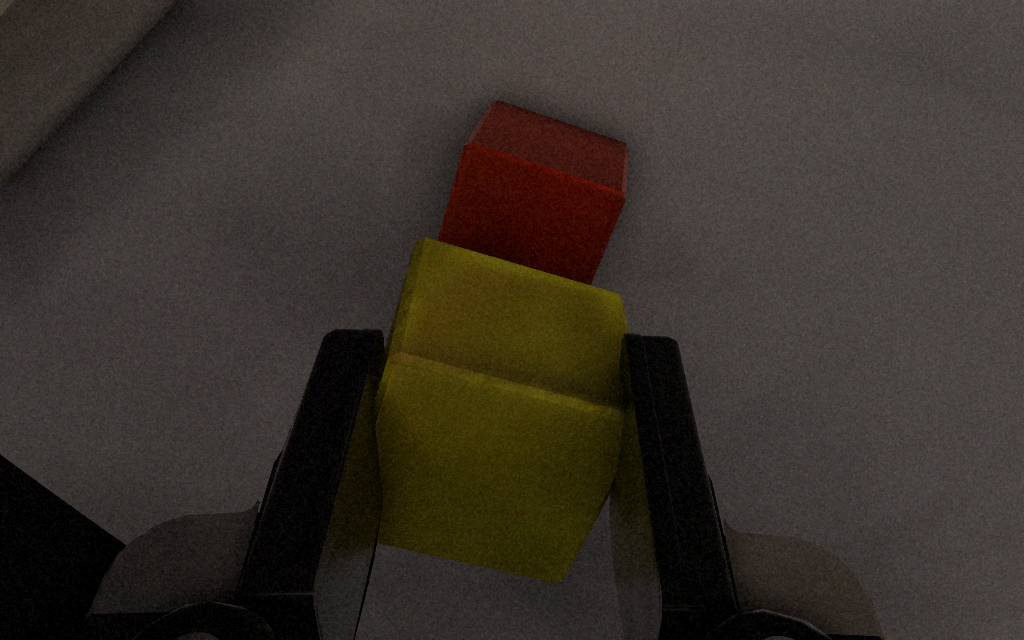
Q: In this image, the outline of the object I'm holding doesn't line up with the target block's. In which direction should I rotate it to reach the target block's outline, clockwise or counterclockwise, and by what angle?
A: Counterclockwise, 2°.
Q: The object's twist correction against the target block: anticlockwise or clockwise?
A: The twist correction is anticlockwise.
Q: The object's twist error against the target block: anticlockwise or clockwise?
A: The twist error is clockwise.
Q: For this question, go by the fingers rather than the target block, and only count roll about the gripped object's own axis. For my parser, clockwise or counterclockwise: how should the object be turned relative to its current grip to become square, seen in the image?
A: counterclockwise
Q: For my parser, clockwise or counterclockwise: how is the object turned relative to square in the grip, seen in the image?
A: clockwise
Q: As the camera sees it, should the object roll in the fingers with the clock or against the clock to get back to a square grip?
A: against the clock
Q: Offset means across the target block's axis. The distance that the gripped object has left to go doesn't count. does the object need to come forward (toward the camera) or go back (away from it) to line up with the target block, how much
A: forward, 2.1 mm
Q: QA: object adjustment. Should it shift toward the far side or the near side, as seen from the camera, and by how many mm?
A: Near side, 2.1 mm
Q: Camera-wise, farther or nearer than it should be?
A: Farther
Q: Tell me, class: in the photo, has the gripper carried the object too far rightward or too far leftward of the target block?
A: It has carried it too far rightward.
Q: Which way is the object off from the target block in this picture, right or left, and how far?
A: Right, 0.7 mm
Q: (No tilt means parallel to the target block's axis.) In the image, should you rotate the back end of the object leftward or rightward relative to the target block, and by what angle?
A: Leftward, 8°
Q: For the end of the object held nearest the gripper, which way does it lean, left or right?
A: right
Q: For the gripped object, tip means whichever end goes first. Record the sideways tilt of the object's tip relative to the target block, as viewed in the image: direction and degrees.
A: Left, 8°
